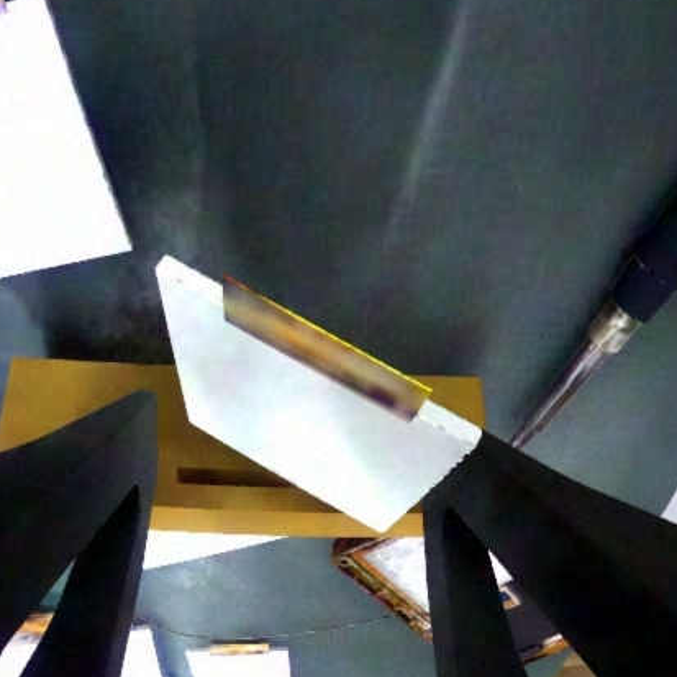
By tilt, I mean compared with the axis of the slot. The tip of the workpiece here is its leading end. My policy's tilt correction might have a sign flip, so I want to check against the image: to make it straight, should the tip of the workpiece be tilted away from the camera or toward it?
The tip should be tilted toward the camera.

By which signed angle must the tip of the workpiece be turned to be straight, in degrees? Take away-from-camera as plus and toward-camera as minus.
-6°

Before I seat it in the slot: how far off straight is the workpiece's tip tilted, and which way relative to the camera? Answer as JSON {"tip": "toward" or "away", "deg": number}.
{"tip": "away", "deg": 6}

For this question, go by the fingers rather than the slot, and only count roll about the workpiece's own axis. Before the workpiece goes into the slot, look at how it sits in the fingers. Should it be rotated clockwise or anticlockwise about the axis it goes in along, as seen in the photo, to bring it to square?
It should be rotated anticlockwise.

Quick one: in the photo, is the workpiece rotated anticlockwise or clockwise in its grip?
It's rotated clockwise in its grip.

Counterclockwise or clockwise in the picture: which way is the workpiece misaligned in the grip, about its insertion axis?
clockwise

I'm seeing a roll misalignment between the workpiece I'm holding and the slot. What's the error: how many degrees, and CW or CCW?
30° CW

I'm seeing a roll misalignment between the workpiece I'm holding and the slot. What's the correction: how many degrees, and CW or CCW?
30° CCW

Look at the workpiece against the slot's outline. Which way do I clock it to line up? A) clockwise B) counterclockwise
B

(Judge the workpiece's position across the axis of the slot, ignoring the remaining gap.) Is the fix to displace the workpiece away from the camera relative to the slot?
Yes
